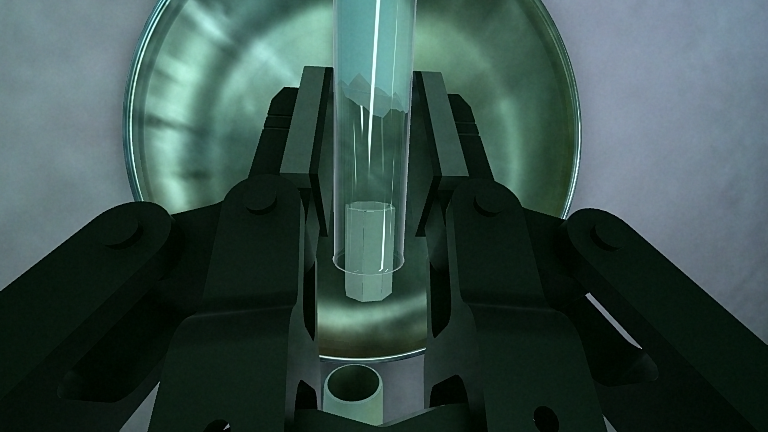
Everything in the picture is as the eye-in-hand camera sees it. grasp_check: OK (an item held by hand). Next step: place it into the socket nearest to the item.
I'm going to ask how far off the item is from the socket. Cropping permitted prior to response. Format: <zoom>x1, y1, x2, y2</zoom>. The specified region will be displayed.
<zoom>230, 32, 630, 432</zoom>
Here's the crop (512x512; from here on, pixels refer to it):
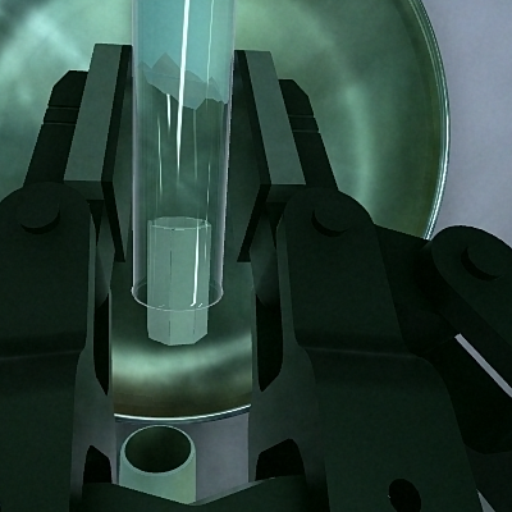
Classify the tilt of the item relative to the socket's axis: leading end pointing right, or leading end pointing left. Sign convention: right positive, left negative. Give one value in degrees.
0
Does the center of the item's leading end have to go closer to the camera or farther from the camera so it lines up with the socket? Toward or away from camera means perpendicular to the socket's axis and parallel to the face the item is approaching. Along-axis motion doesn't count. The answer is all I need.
Closer
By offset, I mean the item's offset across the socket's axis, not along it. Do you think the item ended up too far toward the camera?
No
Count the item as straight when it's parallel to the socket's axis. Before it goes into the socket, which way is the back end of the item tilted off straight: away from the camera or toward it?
The back end is tilted 4° toward the camera.
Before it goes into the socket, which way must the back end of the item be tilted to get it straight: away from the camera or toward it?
The back end must be tilted 4° away from the camera.
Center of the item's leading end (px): (176, 330)
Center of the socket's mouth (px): (158, 447)
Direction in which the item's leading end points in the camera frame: [-0.03, 0.97, 0.24]
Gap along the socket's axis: 2.89 cm
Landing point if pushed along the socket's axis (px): (173, 439)
